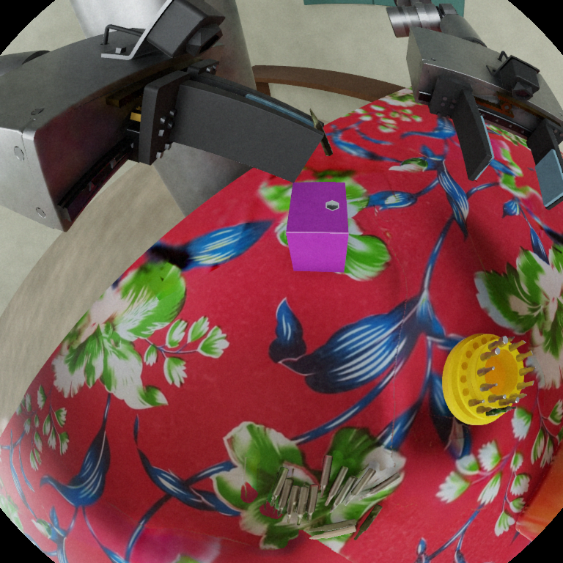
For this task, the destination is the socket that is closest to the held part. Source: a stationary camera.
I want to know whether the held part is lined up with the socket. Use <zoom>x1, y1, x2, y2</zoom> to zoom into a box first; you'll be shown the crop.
<zoom>250, 70, 420, 240</zoom>
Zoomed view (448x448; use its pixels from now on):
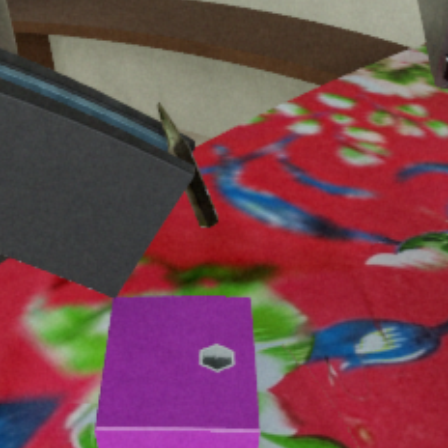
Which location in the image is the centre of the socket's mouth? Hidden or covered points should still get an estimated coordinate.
[217, 357]
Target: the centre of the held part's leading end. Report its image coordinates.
[209, 222]
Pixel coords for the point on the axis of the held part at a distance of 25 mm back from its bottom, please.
[158, 104]
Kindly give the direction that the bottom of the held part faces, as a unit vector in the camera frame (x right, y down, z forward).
[0.43, 0.54, 0.72]
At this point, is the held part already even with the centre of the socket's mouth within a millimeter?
No
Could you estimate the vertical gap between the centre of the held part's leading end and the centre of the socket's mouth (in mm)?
31.5 mm
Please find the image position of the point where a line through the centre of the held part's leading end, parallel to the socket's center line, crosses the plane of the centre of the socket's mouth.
[211, 343]
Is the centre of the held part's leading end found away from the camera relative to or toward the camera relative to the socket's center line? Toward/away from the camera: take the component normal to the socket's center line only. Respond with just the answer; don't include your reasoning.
Away
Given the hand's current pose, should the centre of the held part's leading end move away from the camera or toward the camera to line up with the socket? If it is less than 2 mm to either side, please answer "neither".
Toward
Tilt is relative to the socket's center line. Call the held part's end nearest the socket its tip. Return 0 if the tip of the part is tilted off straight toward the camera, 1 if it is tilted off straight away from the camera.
0
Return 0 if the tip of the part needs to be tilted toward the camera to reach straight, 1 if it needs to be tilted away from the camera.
1
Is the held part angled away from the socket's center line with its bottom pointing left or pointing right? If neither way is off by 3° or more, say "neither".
Right
